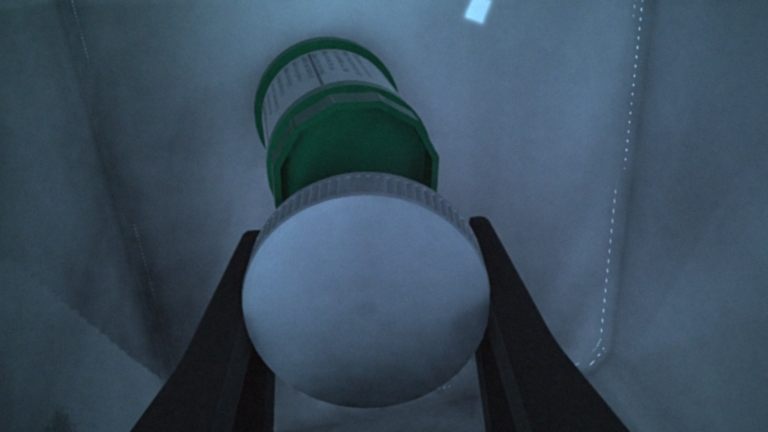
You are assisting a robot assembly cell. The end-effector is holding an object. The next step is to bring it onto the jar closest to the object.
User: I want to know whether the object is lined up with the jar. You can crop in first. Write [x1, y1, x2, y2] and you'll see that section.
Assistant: [80, 32, 480, 432]
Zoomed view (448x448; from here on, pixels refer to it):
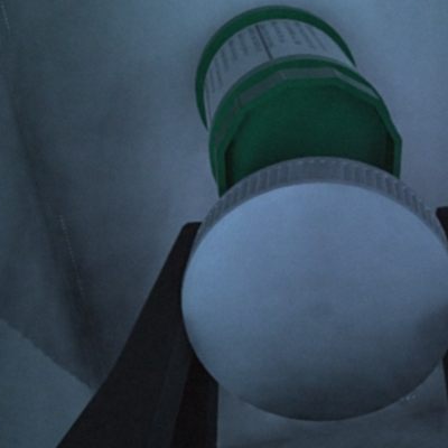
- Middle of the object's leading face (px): (321, 280)
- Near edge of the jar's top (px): (279, 81)
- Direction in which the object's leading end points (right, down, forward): [-0.02, -0.40, 0.92]
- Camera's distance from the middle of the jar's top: 13.9 cm
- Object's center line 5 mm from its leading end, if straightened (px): (327, 298)
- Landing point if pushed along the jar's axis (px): (295, 204)
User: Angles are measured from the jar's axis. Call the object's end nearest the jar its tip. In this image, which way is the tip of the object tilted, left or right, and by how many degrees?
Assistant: Right, 9 degrees
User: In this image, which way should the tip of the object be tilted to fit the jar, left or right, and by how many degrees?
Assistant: Left, 9 degrees
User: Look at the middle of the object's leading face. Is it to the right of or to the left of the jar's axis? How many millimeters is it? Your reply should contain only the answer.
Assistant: 5.2 mm left
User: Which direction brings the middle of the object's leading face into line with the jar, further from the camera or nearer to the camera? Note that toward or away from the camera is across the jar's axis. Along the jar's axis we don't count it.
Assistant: Nearer
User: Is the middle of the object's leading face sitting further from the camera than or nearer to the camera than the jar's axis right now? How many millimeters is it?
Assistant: 5.8 mm further
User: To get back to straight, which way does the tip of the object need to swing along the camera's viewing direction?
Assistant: Toward the camera
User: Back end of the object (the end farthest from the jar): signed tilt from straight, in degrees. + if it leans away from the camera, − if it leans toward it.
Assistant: -7°
